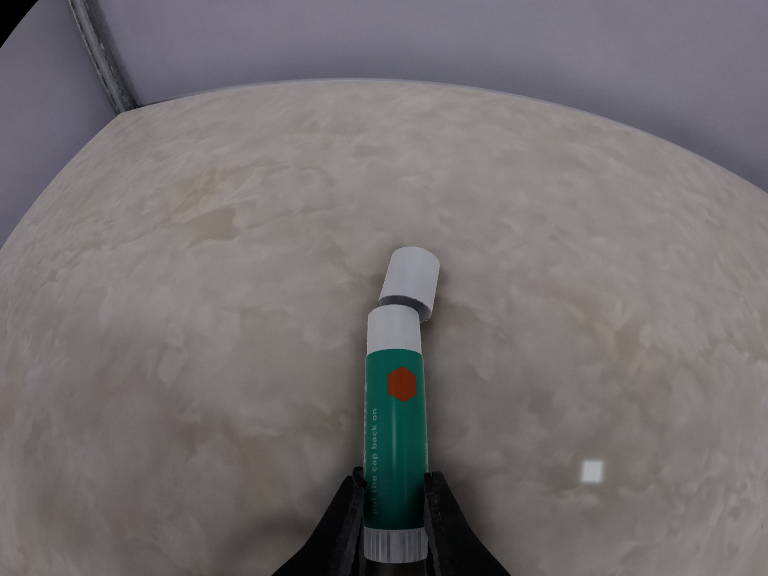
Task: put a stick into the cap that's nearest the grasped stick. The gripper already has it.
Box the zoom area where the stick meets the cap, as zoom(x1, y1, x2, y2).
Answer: zoom(190, 230, 500, 540)
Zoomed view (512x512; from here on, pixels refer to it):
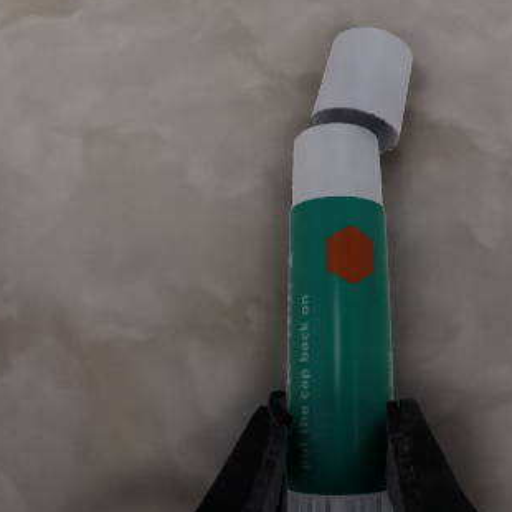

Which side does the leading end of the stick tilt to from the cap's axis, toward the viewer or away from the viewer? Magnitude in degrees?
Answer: 1 degree away

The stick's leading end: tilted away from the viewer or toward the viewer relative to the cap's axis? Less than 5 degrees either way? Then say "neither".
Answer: neither
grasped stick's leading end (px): (336, 143)
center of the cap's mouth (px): (354, 132)
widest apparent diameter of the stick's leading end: 84 px
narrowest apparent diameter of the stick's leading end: 39 px
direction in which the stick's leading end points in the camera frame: [0.00, -0.84, 0.54]
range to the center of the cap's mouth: 11.7 cm
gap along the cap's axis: 3 mm
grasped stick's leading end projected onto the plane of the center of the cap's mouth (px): (339, 129)
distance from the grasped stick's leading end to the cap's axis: 3 mm
